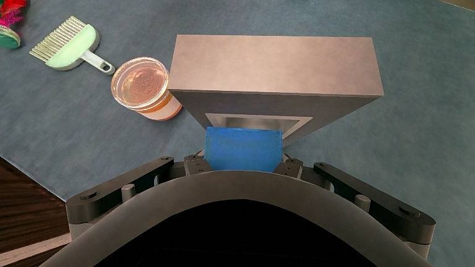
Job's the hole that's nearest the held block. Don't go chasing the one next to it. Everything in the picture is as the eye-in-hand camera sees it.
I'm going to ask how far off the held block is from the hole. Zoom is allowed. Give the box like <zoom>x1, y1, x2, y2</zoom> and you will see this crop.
<zoom>160, 10, 380, 230</zoom>
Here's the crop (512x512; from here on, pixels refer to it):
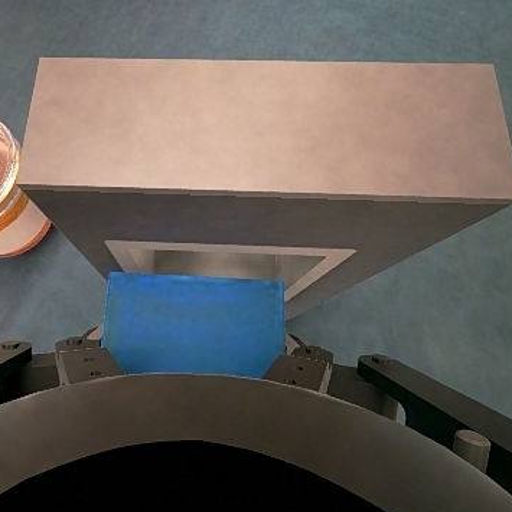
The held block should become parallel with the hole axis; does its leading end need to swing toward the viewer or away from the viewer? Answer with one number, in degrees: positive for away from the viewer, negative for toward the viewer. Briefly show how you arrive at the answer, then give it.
If it were straight, the held block would be seen about 77° from end-on
It's seen about 77° from end-on
Its tail end leans 77 - 77 = 0°
Final answer: 0
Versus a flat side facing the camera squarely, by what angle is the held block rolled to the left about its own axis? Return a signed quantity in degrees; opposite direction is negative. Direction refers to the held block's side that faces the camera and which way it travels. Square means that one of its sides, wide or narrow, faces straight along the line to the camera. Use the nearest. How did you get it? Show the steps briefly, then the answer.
Across its leading end, its midline runs from (124, 292) to (264, 300)
Square to the camera, that would run from (124, 292) to (264, 299)
So it's rolled about 1° to the right
Final answer: -1
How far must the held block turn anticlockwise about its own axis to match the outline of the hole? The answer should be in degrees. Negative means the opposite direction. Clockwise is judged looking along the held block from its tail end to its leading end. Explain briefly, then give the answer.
Across its leading end, its midline runs from (124, 292) to (264, 300)
Matched to the hole, that would run from (124, 292) to (264, 299)
So it's rolled about 1° clockwise
Final answer: 1
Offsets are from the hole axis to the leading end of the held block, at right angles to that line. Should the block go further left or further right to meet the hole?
right
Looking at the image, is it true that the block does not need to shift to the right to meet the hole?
No
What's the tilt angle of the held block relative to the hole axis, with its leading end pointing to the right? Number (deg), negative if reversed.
0
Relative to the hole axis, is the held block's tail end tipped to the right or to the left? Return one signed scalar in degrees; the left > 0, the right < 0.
0
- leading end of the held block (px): (194, 296)
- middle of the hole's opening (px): (218, 278)
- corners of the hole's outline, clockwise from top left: (128, 248), (327, 256), (276, 298), (150, 292)
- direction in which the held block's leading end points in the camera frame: [0.06, -0.96, 0.26]
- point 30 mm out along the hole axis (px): (216, 348)
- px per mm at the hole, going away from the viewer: 0.6
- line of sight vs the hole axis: 74°
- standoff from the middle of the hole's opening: 7.2 mm
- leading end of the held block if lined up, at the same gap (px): (218, 295)
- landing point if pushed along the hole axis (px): (194, 280)
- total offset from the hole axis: 11.3 mm
